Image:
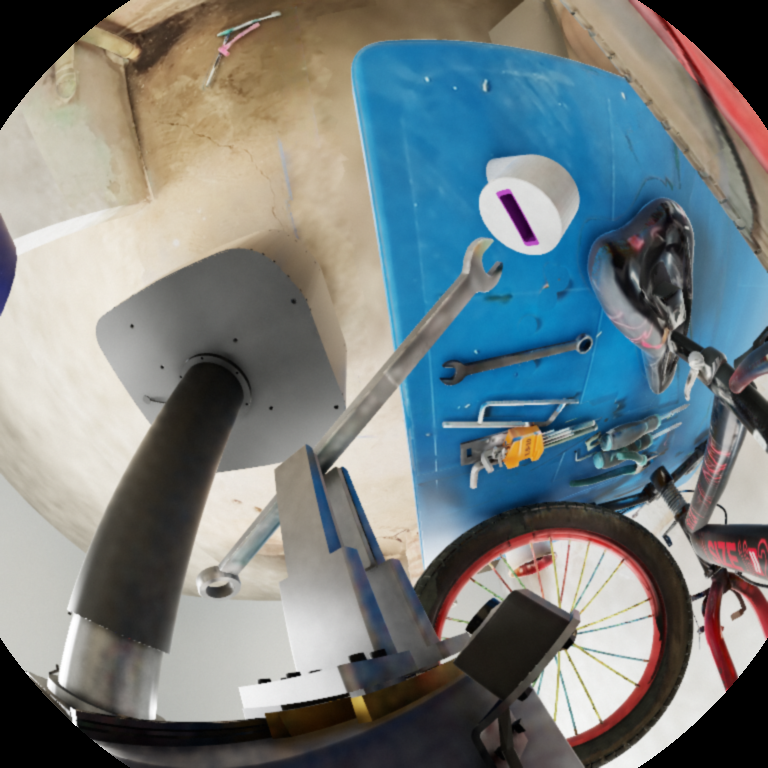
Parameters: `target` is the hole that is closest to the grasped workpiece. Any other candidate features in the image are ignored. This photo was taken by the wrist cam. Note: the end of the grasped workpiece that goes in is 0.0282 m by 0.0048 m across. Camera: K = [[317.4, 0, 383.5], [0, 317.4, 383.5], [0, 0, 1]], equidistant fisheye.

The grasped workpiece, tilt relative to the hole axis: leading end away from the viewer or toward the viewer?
Toward

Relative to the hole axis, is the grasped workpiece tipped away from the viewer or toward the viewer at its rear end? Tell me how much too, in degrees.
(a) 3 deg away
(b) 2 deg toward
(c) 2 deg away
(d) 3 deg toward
a

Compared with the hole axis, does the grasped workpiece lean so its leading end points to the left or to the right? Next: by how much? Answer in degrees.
Right, 1 deg

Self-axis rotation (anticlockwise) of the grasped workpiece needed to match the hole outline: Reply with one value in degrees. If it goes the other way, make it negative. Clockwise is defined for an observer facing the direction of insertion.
12

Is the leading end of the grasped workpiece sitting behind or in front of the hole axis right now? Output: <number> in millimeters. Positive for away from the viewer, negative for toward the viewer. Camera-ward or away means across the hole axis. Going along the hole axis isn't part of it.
3.2
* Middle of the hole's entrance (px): (518, 218)
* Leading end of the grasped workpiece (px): (495, 251)
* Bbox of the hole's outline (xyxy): [498, 192, 536, 242]
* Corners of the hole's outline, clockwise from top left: (498, 196), (510, 192), (536, 240), (524, 242)
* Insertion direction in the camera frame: [0.62, -0.76, 0.18]
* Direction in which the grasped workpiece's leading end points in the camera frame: [0.64, -0.76, 0.13]
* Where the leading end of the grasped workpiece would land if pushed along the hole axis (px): (518, 223)
